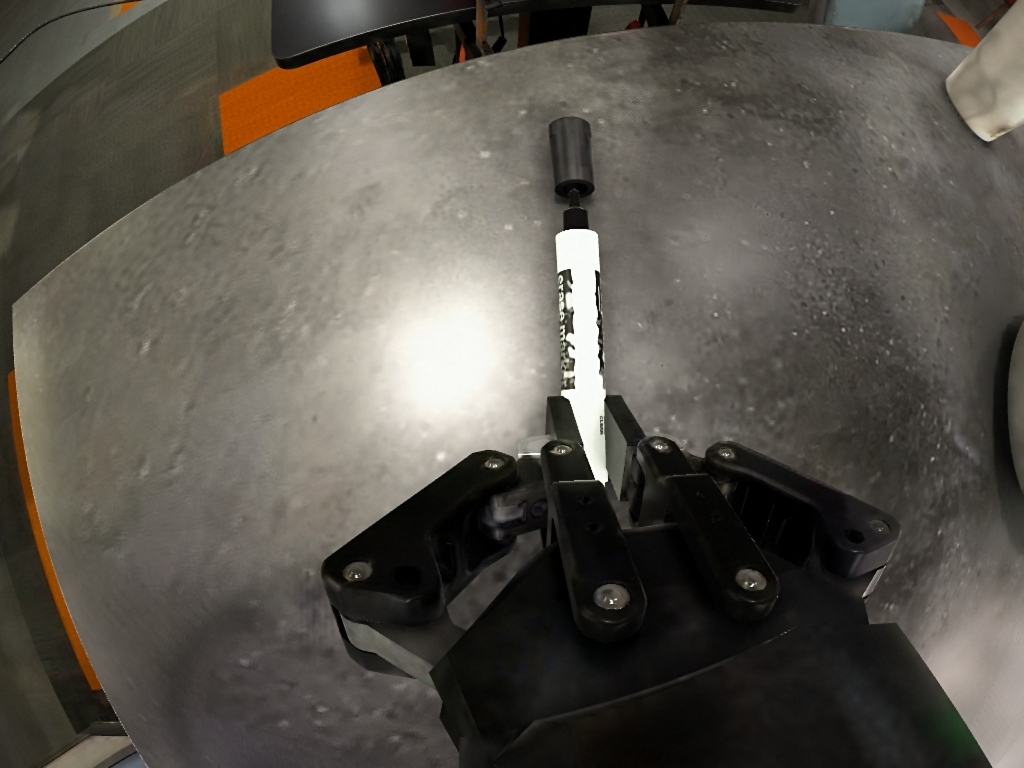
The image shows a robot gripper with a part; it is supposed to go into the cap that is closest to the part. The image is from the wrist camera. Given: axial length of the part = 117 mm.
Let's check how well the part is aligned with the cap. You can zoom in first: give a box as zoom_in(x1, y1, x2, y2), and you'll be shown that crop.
zoom_in(520, 140, 640, 260)
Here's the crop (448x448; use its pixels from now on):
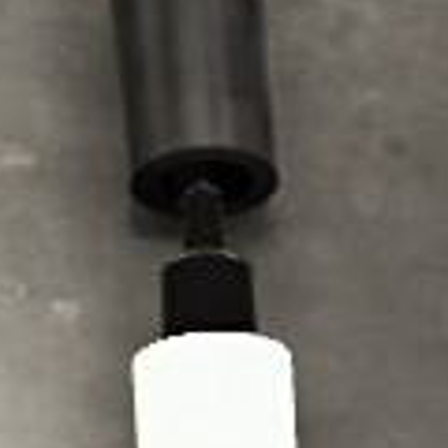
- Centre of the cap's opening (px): (204, 183)
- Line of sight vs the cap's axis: 60°

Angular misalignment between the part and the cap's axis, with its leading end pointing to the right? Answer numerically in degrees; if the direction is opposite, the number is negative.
1

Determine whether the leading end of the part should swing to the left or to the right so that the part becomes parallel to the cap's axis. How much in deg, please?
1° left
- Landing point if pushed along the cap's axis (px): (198, 160)
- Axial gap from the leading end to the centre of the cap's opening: 2.5 mm
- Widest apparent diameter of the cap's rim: 98 px
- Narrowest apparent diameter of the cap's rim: 47 px
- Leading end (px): (200, 180)
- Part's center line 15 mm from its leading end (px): (208, 308)

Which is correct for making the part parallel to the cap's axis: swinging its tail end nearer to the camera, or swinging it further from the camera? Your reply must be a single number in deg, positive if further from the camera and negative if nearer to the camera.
-2
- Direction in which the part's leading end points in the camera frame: [-0.02, -1.00, 0.08]
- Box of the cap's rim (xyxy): [155, 159, 253, 207]

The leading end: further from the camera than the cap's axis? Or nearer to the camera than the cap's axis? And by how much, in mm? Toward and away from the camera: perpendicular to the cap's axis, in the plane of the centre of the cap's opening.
5.2 mm nearer

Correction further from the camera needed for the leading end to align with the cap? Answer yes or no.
Yes
